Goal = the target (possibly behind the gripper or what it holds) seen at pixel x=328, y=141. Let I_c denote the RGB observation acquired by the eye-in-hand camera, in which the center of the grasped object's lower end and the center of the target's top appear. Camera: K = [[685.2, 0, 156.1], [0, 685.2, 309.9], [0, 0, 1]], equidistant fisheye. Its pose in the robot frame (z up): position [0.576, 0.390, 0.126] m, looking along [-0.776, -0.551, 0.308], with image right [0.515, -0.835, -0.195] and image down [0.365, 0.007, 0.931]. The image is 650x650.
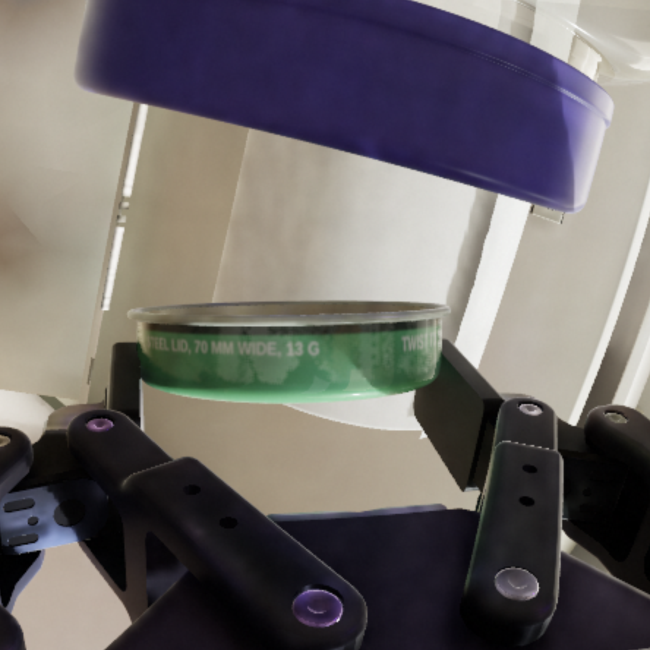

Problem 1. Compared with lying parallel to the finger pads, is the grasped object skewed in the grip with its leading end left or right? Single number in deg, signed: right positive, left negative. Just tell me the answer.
-1
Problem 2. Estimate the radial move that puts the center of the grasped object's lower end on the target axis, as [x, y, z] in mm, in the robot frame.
[-0.5, 0.0, 0.0]
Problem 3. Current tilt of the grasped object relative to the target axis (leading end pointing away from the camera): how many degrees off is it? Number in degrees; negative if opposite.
13
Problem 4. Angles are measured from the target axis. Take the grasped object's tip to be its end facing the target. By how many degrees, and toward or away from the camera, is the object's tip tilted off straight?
13 degrees, away from the camera.
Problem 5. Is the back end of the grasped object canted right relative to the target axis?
Yes
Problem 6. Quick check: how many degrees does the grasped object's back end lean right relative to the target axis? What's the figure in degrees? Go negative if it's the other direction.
16
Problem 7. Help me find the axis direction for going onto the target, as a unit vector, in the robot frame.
[0.00, 0.00, -1.00]
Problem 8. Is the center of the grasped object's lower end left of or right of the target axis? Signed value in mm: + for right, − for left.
0.3
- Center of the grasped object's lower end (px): (288, 306)
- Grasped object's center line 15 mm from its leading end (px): (289, 370)
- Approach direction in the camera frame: [0.20, -0.93, -0.31]
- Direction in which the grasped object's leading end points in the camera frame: [-0.02, -1.00, -0.04]
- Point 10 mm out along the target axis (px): (318, 184)
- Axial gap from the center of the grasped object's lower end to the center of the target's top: 38.8 mm
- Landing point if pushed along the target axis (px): (330, 141)
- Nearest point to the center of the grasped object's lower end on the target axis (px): (287, 305)
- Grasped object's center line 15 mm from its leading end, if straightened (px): (272, 365)
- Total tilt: 20°
